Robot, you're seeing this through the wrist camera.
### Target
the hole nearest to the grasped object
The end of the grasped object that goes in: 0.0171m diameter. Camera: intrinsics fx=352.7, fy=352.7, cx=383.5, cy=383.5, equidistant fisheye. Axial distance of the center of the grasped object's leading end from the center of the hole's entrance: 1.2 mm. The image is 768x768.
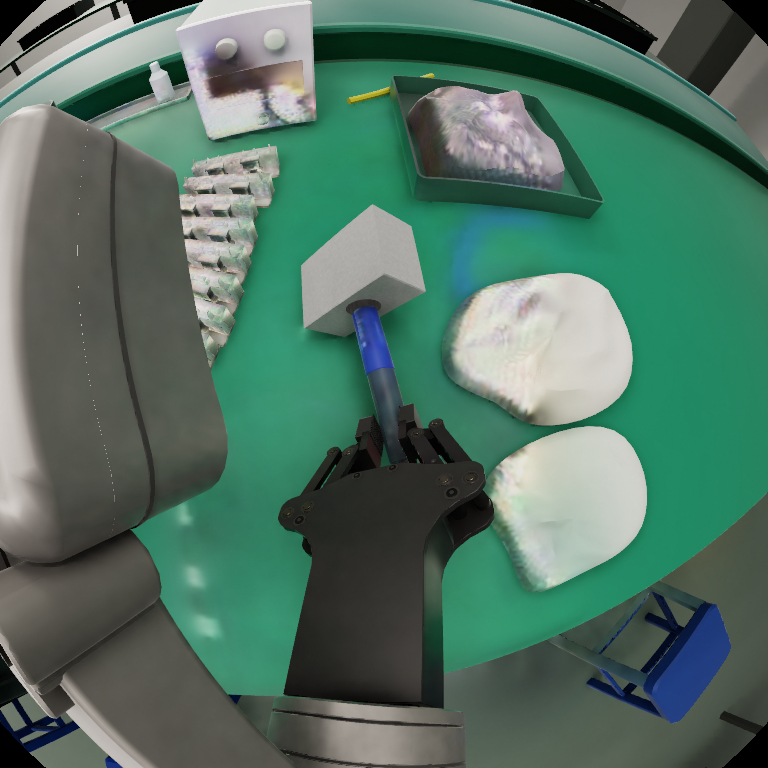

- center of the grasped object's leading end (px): (364, 311)
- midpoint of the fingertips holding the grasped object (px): (391, 417)
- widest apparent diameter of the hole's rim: 35 px
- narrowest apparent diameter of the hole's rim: 16 px
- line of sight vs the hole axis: 63 deg
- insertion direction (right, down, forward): [-0.13, -0.96, 0.25]
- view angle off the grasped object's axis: 62 deg
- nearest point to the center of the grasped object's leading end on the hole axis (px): (363, 309)
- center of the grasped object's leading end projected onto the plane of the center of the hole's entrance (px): (364, 310)
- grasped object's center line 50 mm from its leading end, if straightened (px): (374, 387)

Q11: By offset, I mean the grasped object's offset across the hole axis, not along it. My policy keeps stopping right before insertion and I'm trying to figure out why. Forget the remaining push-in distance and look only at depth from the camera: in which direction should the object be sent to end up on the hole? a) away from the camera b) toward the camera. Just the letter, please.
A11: b

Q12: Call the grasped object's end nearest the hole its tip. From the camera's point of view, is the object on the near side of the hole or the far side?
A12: The far side.

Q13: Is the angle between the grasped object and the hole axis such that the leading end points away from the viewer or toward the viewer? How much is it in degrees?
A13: away, 1 deg

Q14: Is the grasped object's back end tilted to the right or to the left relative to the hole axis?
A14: right
